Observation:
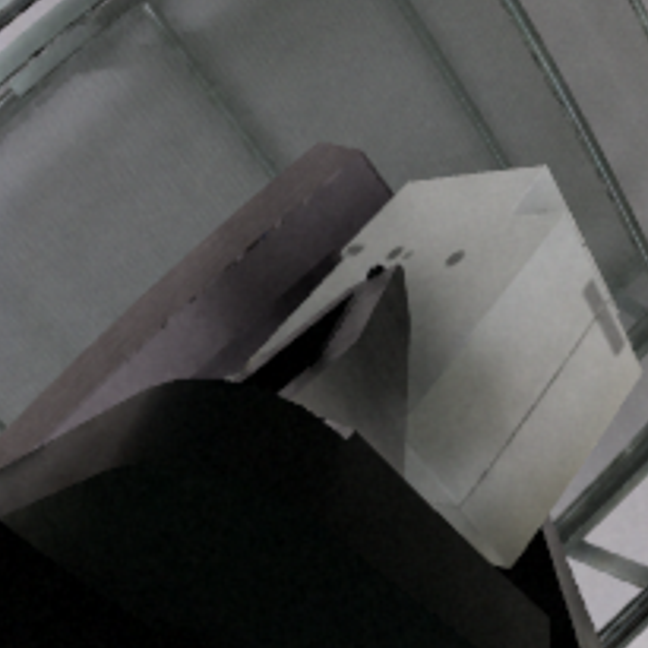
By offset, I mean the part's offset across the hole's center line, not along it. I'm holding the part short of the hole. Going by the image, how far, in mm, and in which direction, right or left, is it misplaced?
17.1 mm, right
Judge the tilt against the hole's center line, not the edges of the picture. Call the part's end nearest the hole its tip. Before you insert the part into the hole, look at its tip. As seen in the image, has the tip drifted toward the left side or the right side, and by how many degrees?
The left side, 11 degrees
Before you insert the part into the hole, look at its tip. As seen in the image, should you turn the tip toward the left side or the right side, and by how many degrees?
The right side, 11 degrees
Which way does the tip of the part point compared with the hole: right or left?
Left
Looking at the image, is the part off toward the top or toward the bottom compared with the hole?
It's off toward the top of the image.
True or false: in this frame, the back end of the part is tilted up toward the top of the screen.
True
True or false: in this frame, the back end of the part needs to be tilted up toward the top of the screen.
False
